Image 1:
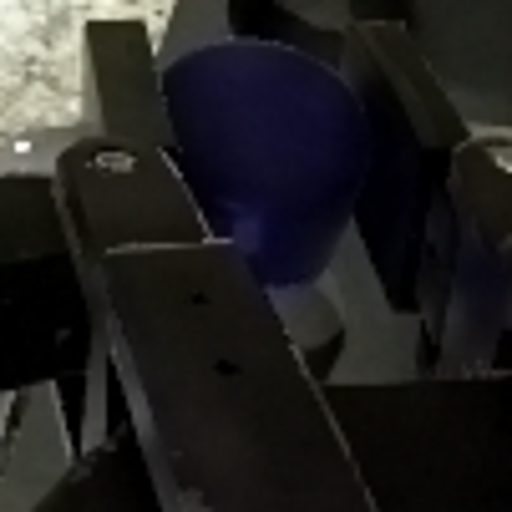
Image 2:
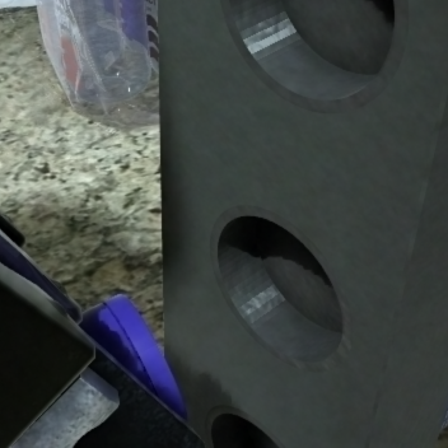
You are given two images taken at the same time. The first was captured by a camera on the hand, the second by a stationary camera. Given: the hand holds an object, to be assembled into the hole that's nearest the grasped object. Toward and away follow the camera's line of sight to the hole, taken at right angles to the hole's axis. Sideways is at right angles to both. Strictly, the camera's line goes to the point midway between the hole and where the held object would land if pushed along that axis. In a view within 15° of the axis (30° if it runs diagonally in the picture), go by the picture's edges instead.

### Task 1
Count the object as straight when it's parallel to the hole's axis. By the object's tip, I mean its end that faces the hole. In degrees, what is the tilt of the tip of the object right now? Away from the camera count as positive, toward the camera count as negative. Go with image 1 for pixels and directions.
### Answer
-2°

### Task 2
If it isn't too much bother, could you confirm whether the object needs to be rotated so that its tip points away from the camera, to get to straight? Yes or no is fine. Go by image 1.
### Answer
Yes

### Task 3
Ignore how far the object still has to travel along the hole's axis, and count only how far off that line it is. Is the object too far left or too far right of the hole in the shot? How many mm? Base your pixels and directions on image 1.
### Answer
Right, 4.6 mm

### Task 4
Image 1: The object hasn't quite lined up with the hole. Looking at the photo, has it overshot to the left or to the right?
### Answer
It has overshot to the right.

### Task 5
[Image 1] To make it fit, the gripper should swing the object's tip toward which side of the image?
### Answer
Right

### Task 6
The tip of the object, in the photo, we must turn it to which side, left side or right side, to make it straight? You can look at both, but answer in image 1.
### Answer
right
